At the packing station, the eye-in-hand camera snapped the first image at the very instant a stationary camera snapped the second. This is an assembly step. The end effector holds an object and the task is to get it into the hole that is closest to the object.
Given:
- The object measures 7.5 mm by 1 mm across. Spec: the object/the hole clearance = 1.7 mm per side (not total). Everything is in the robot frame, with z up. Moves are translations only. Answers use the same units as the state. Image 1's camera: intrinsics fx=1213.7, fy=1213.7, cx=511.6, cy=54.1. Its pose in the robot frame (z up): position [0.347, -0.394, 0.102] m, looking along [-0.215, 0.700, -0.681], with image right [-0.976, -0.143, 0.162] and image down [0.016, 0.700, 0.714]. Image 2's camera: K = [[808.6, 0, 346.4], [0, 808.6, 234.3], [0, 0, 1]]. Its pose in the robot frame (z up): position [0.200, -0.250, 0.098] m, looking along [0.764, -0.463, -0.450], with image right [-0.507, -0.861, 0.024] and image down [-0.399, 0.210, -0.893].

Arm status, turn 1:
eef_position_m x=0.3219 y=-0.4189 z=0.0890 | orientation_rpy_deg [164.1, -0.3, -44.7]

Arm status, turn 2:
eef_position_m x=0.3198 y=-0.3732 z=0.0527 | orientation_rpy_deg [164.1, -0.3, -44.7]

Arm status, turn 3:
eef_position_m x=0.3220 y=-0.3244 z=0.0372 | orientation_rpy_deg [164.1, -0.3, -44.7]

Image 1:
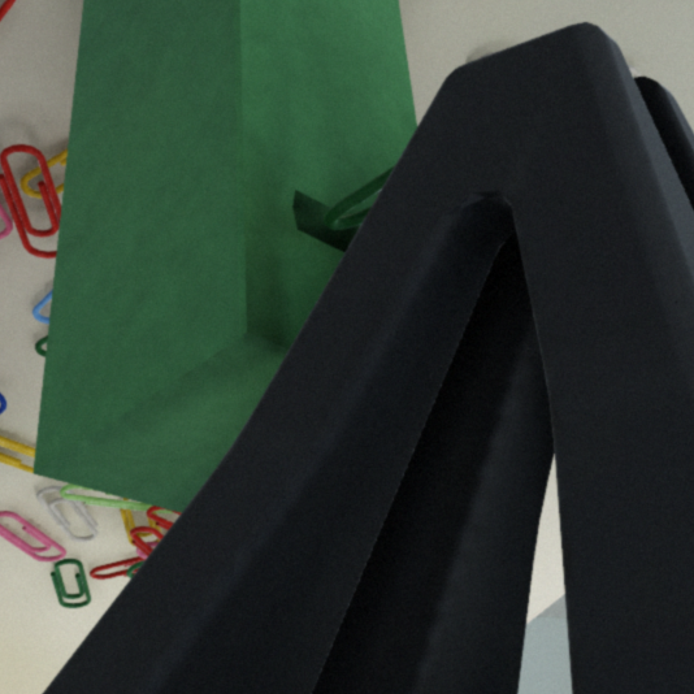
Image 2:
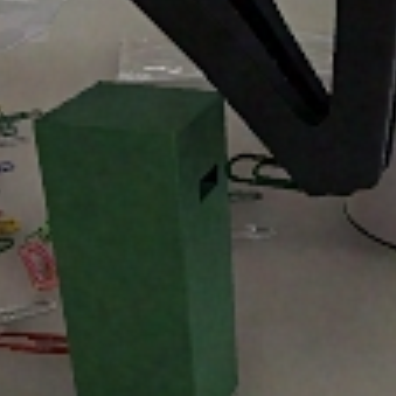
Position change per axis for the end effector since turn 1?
x=0.0001 y=0.0945 z=-0.0518
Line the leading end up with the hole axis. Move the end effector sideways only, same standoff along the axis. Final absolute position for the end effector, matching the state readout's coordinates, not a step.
x=0.3197 y=-0.3223 z=0.0347
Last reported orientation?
[164.1, -0.3, -44.7]
